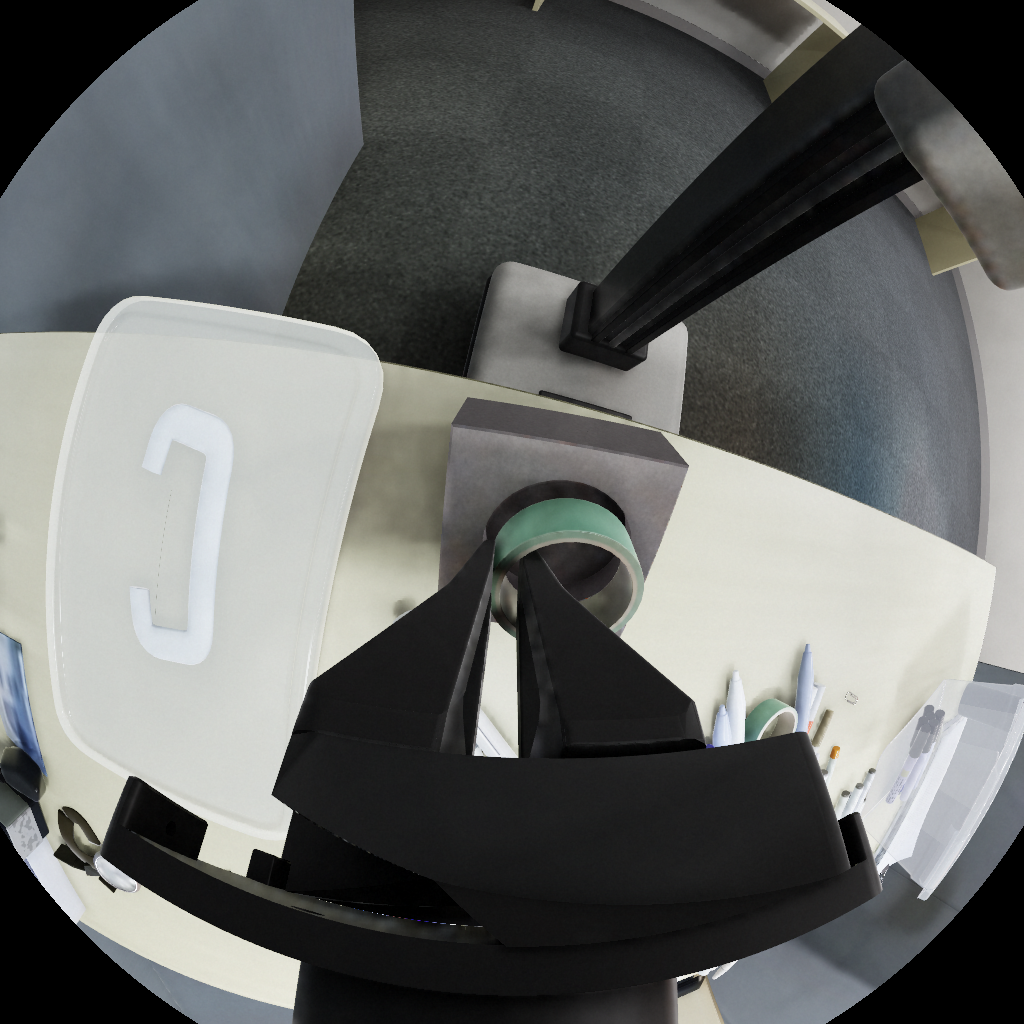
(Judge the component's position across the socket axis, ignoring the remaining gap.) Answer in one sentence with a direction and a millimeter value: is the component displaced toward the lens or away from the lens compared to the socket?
It is displaced 2.3 mm away from the lens.

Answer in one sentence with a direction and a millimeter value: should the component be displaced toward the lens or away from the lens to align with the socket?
It should be displaced 2.3 mm toward the lens.

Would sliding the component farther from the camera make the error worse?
Yes

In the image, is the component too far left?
No

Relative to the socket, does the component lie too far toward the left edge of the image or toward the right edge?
It lies too far toward the right edge.
